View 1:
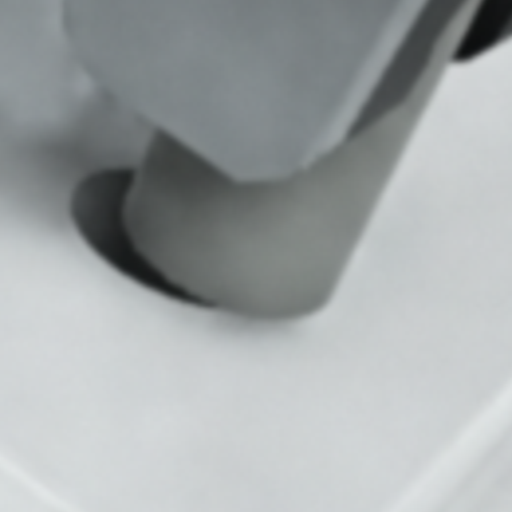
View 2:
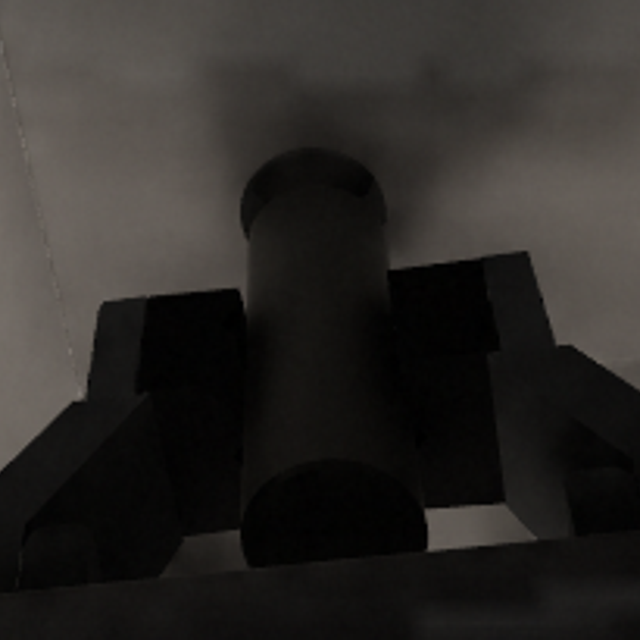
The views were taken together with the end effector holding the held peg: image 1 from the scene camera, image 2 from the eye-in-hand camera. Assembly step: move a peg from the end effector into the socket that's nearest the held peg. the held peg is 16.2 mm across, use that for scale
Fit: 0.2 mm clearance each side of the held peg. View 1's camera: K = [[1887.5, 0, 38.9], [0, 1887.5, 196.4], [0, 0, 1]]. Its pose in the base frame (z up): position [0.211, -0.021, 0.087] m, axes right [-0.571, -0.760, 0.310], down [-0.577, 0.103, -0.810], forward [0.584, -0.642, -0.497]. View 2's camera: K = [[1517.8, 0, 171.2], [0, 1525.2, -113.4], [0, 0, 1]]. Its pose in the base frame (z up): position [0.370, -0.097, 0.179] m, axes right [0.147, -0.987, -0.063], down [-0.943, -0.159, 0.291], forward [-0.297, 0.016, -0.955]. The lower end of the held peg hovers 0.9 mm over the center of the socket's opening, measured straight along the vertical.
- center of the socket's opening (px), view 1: [181, 234]
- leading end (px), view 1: [226, 252]
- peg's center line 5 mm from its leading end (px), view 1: [252, 195]
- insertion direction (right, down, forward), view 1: [-0.31, 0.81, 0.50]
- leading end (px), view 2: [317, 245]
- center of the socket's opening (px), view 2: [313, 214]
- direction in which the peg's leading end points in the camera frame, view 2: [0.06, -0.30, 0.95]
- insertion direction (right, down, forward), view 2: [0.06, -0.29, 0.95]
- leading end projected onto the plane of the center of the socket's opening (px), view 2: [317, 241]
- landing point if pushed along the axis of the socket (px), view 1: [221, 261]
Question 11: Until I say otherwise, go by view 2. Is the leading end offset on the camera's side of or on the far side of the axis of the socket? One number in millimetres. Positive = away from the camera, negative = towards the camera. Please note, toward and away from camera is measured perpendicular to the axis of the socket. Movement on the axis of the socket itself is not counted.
4
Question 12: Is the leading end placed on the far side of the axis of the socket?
yes
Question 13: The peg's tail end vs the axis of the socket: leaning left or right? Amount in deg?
0 degrees
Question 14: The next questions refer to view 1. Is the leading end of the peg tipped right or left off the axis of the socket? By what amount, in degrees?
0 degrees
